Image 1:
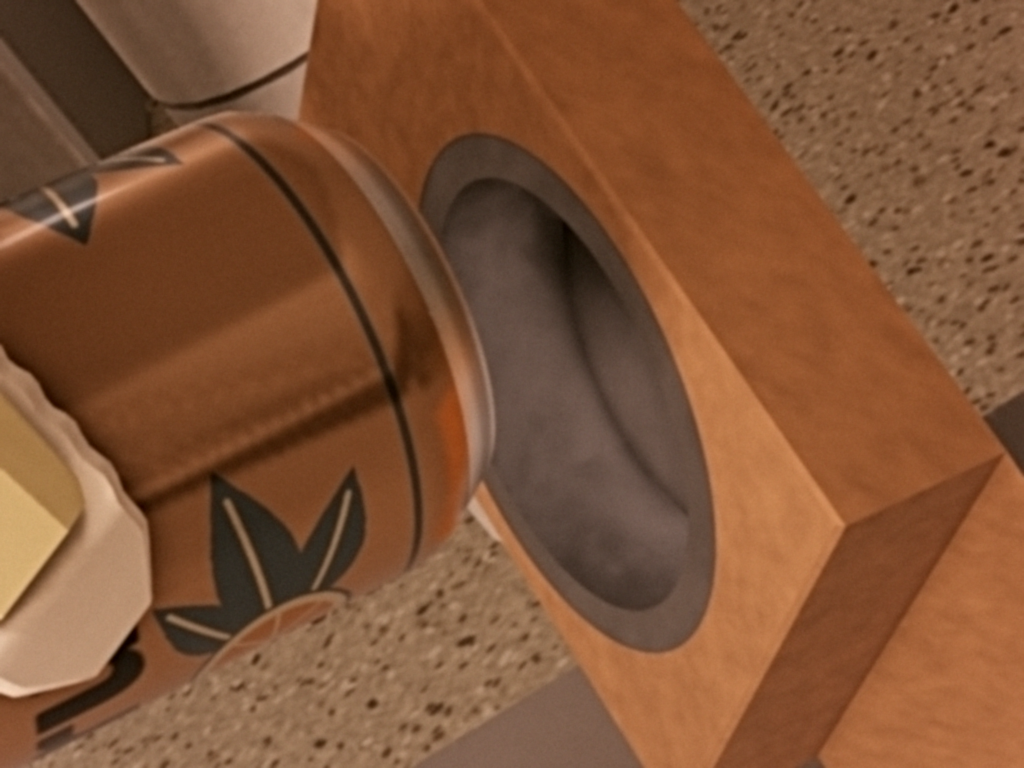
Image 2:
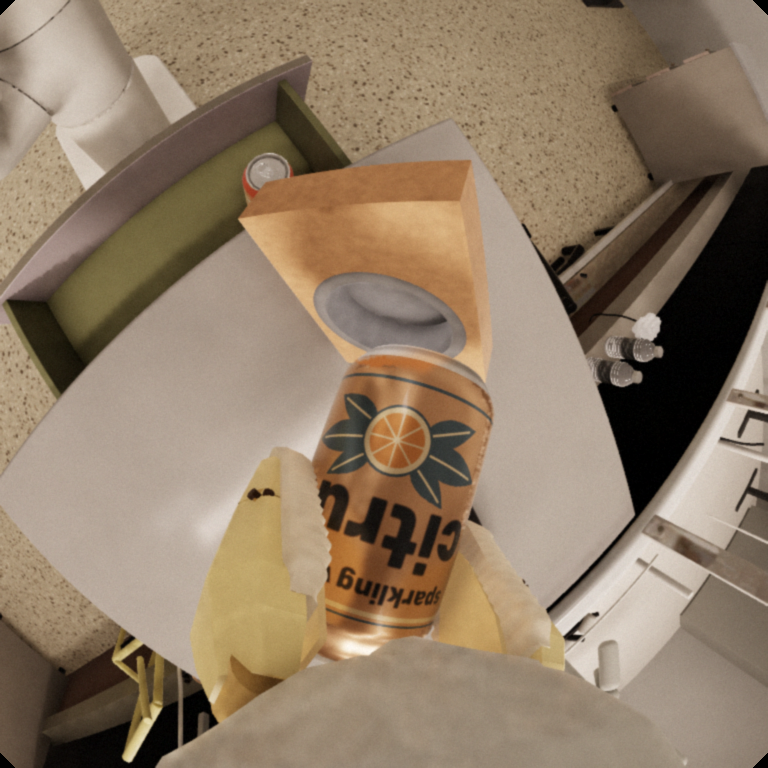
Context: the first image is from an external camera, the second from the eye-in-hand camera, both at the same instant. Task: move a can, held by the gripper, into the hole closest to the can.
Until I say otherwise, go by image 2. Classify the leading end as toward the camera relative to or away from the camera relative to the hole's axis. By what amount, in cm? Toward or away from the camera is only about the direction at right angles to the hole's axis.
1.86 cm toward

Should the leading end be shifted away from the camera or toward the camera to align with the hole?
away

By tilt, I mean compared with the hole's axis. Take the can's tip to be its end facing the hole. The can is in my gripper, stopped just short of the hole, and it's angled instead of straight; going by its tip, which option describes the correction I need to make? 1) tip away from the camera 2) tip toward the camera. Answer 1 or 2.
1

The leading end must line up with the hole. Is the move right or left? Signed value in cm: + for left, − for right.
2.36

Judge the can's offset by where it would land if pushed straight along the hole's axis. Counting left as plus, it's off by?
-23.6 mm
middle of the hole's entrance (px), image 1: (556, 396)
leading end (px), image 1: (389, 308)
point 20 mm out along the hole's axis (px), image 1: (438, 446)
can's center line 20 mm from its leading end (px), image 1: (259, 368)
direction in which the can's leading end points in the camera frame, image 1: [0.83, -0.40, 0.39]
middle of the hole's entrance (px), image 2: (387, 324)
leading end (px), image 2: (425, 374)
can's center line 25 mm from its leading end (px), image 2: (408, 429)
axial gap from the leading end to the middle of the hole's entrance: 2.77 cm
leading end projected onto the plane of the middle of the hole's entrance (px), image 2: (440, 321)
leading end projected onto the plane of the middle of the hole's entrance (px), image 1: (564, 239)

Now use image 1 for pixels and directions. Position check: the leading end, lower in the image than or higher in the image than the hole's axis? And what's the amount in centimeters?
2.02 cm higher

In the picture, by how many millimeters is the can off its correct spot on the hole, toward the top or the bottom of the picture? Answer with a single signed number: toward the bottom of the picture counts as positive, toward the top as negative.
-20.2 mm
